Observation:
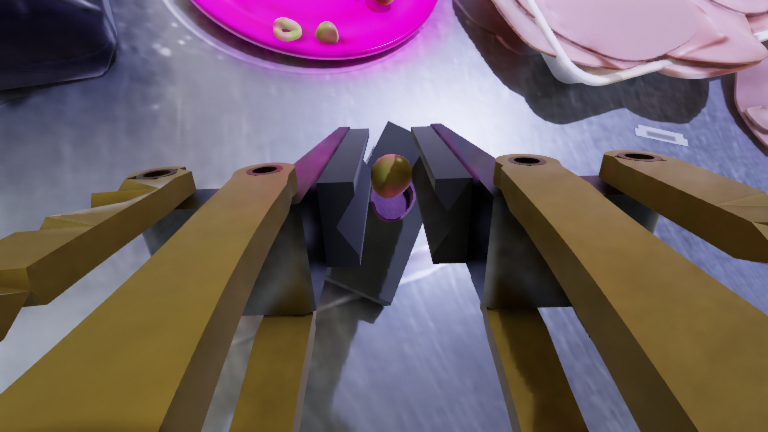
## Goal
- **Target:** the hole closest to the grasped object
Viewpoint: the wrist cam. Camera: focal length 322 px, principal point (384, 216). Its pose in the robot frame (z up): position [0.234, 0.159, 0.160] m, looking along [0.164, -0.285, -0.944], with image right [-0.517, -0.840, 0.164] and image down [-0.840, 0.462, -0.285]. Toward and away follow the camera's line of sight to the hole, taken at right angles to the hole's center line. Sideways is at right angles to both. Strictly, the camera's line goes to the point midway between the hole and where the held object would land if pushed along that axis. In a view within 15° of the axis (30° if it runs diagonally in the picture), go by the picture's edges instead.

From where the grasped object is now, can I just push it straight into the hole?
Not yet. Tilt the grasped object's top 4° to the right and 8° toward the viewer, pivoting on its bottom. Shift the grasped object 5 mm to the right and 3 mm away from the viewer. Then slide it straight in.
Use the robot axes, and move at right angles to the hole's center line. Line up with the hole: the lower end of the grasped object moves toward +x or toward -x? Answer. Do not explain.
-x
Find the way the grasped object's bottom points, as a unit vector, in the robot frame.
[-0.14, 0.08, -0.99]
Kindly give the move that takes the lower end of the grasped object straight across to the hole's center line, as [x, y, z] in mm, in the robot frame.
[-2.8, -4.9, 0.0]
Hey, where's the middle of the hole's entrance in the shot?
(393, 198)
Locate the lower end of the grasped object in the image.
(390, 179)
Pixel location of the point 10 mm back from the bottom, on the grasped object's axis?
(394, 166)
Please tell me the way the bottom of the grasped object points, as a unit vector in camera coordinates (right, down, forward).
[-0.16, 0.43, 0.89]
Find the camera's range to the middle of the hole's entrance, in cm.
15.6 cm
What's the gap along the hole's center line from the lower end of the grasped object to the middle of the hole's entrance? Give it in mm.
22 mm
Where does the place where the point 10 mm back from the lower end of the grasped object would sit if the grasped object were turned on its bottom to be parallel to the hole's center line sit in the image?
(395, 169)
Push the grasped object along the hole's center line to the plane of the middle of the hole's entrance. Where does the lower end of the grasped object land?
(382, 197)
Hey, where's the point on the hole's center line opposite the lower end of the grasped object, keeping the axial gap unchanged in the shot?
(403, 180)
